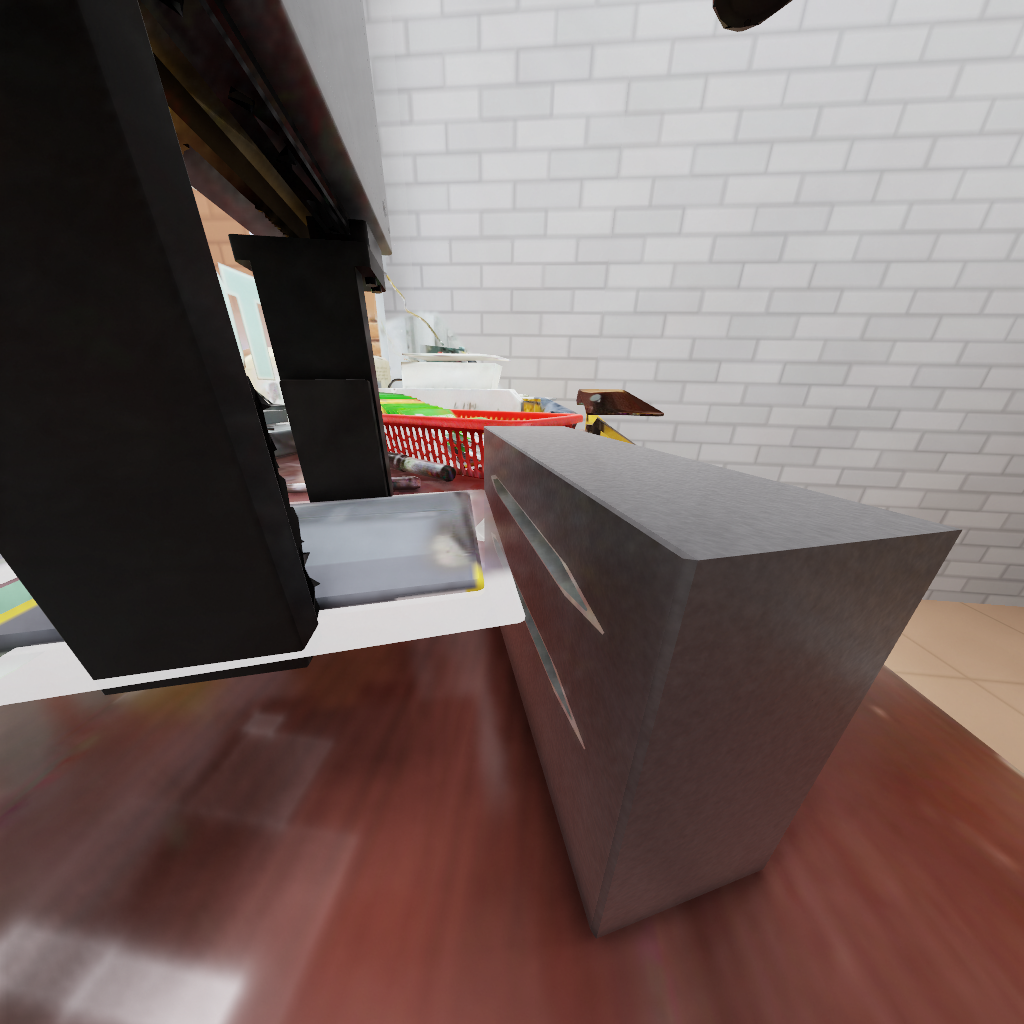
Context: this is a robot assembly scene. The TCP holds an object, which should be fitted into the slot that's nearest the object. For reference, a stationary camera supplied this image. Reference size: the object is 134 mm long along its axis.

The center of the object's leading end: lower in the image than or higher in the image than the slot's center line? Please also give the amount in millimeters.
3 mm lower

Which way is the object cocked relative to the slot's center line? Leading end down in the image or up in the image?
Up

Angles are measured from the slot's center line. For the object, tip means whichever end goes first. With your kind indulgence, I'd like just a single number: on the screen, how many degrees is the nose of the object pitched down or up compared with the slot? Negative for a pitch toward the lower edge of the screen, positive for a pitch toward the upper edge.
+2°

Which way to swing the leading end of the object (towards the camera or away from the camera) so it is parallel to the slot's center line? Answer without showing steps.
Away

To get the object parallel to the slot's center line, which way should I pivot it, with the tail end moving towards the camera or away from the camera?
Towards

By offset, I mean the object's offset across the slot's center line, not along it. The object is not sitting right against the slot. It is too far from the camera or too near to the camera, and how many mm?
Too far from the camera, by 5 mm.

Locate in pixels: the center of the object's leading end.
(498, 527)

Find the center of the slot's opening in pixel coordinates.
(520, 517)

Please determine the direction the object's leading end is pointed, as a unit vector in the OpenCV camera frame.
[0.98, -0.11, 0.16]

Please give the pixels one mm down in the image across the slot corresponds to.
3.5

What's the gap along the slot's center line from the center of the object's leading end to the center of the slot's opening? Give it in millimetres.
5 mm

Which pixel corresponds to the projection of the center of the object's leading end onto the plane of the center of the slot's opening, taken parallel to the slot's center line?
(516, 526)
